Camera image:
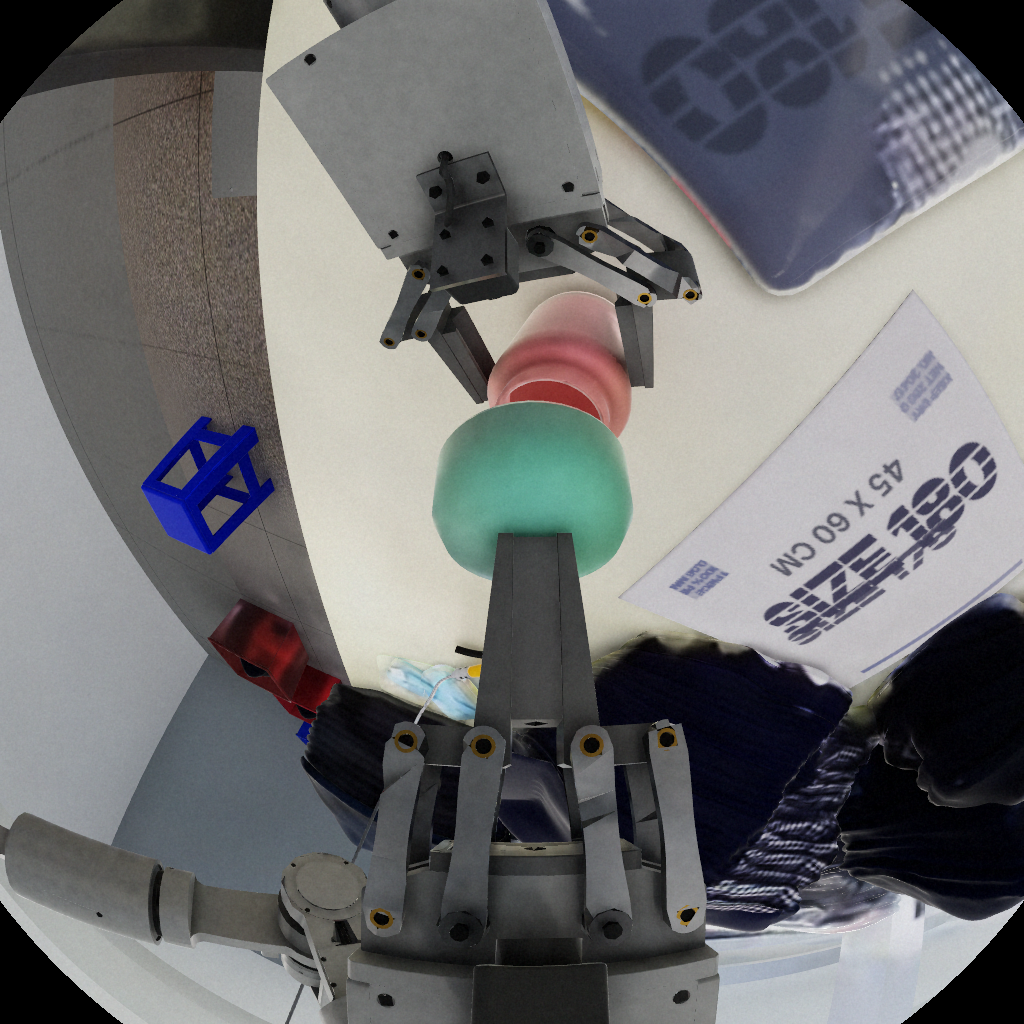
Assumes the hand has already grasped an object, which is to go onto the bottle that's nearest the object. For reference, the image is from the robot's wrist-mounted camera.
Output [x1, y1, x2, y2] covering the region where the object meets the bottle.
[360, 320, 660, 620]
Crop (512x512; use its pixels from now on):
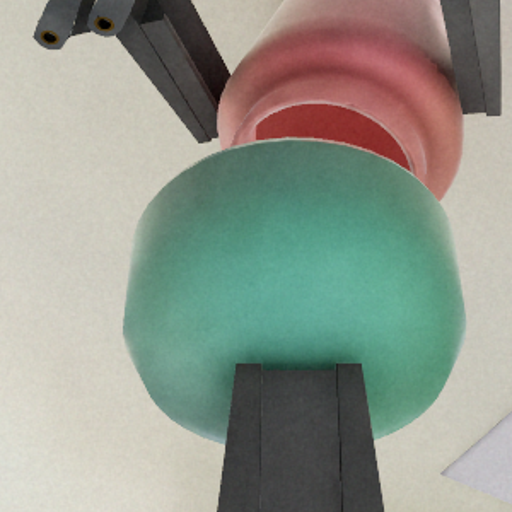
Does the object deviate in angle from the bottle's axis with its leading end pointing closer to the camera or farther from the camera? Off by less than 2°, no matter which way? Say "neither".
closer
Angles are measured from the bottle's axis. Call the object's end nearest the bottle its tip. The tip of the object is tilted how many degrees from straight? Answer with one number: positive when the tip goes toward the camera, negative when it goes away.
+4.2°
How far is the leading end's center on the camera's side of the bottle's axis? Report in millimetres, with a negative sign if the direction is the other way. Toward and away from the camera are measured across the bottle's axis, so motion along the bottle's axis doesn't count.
9
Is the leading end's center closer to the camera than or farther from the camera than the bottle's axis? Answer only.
closer
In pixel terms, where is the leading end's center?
(293, 257)
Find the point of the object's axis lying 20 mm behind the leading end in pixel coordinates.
(294, 324)
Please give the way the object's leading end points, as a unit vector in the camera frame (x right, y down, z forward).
[0.02, -0.78, 0.63]
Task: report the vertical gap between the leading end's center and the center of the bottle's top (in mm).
47
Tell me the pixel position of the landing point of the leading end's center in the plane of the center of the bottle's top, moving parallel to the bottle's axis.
(328, 155)
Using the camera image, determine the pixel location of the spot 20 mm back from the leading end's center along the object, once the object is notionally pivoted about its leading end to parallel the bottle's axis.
(273, 314)
